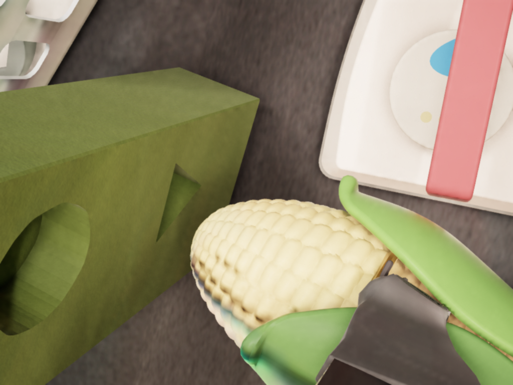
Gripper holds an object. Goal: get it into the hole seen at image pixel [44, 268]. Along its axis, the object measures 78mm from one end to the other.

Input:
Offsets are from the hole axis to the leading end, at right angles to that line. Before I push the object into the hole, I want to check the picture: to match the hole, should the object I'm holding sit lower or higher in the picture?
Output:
lower
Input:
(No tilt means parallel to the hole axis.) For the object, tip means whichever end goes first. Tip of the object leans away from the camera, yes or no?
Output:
Yes
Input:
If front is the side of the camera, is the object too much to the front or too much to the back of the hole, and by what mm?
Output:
Too much to the back, 13.6 mm.
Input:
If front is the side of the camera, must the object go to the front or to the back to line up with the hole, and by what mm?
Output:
To the front, 13.6 mm.
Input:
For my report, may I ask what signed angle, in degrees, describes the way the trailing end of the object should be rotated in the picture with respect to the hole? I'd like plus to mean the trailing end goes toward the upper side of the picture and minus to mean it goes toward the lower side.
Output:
+3°
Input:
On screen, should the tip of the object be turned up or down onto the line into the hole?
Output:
down
